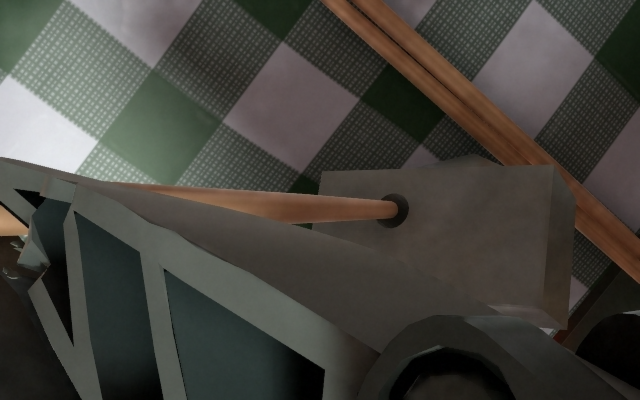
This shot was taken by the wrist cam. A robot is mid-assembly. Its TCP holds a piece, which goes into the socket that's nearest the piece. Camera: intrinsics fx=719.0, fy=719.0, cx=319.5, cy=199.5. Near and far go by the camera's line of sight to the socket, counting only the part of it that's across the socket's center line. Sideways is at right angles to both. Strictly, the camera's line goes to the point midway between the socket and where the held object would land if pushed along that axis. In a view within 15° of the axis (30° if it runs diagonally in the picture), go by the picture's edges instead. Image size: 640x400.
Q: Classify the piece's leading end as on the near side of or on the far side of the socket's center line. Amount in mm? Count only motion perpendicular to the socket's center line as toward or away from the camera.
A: Near side, 0.2 mm
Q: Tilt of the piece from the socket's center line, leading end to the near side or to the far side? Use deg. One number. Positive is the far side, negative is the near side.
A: 15
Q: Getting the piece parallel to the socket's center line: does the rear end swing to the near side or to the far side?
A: Far side
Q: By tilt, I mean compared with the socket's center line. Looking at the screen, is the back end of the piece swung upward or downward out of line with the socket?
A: downward
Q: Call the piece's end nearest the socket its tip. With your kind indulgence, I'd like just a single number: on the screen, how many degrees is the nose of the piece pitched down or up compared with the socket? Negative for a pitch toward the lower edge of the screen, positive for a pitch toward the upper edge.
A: +12°
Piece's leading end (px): [391, 209]
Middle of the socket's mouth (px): [391, 210]
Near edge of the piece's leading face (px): [398, 214]
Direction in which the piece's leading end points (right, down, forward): [0.44, 0.02, 0.90]
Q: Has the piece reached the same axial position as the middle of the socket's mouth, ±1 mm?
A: Yes
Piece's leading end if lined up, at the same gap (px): [390, 209]
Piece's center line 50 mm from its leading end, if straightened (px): [287, 131]
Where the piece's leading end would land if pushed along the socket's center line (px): [392, 210]
